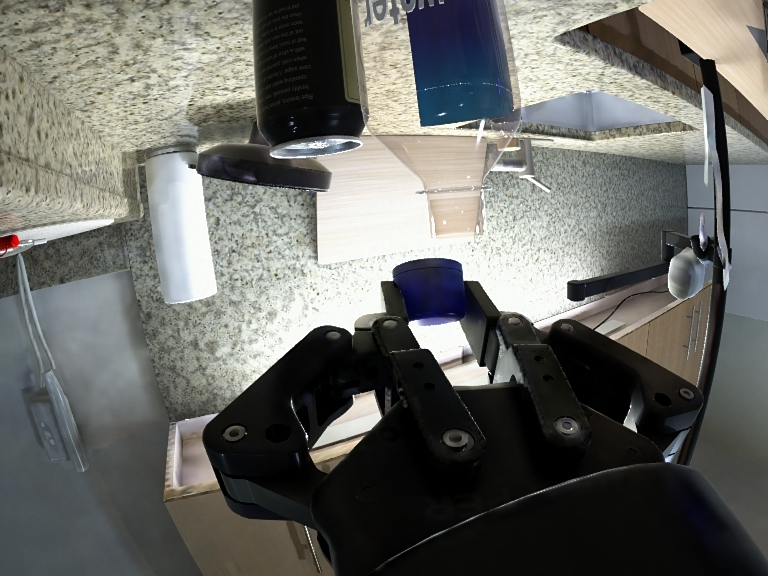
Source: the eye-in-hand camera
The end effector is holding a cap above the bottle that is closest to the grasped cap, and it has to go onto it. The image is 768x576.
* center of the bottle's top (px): [457, 235]
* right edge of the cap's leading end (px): [462, 265]
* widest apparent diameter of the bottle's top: 59 px
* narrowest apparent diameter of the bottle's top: 6 px
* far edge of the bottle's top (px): [456, 232]
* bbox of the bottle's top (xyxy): [428, 232, 487, 238]
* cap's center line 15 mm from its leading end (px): [429, 302]
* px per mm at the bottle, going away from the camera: 0.2
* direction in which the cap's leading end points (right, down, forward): [-0.05, -0.97, 0.25]
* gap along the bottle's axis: 14 mm
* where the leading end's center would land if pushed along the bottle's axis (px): [424, 237]
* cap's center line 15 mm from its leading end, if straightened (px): [429, 302]
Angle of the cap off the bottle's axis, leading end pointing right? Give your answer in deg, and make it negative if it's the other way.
-1
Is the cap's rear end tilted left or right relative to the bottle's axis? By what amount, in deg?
1 degree right
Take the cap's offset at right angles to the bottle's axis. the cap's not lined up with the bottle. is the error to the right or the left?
to the left
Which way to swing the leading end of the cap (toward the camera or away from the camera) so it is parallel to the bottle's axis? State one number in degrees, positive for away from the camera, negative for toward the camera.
-26
